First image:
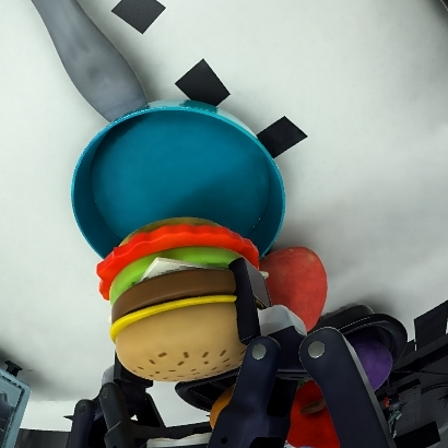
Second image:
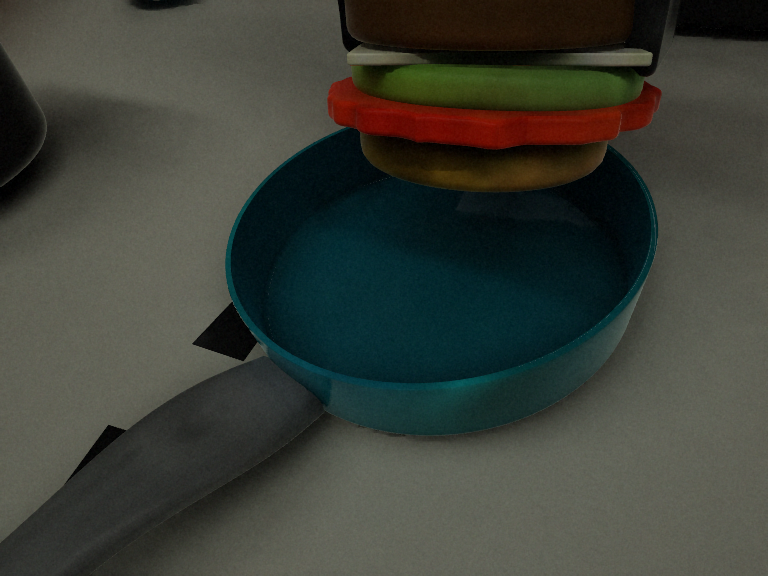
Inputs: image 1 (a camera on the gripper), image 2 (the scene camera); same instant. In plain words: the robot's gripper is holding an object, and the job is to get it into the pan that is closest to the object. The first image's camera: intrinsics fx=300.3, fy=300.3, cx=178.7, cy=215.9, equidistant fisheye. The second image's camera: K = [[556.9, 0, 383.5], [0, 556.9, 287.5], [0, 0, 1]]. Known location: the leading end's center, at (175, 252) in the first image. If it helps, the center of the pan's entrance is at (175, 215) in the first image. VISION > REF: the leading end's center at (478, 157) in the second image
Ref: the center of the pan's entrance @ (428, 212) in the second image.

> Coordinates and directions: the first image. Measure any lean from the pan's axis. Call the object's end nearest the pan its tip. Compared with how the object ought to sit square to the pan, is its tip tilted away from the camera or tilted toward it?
Toward it
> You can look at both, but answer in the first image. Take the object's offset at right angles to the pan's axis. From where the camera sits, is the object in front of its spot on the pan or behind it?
behind
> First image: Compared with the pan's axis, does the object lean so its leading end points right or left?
left
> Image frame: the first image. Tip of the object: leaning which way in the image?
Left
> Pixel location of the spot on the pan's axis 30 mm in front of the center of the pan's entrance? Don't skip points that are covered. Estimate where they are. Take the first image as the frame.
(170, 254)
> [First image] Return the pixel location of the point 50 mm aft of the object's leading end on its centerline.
(191, 344)
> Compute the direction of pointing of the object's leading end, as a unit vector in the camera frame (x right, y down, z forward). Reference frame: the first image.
[-0.15, -0.75, 0.65]
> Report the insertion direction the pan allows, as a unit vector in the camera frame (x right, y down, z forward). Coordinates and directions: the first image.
[0.07, -0.58, 0.81]
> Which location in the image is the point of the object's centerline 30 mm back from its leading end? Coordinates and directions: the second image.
(486, 32)
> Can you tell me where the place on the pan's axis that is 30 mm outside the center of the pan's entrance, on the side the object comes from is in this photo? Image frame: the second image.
(416, 112)
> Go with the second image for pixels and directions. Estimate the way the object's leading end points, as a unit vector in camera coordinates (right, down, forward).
[0.01, 0.87, 0.50]
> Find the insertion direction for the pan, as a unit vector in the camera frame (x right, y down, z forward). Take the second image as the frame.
[0.16, 0.69, 0.71]
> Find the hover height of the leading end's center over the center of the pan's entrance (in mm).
11 mm
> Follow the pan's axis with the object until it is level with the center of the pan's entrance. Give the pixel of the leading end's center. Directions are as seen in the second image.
(479, 191)
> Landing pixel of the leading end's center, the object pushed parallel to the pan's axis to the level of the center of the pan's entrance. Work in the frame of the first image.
(176, 238)
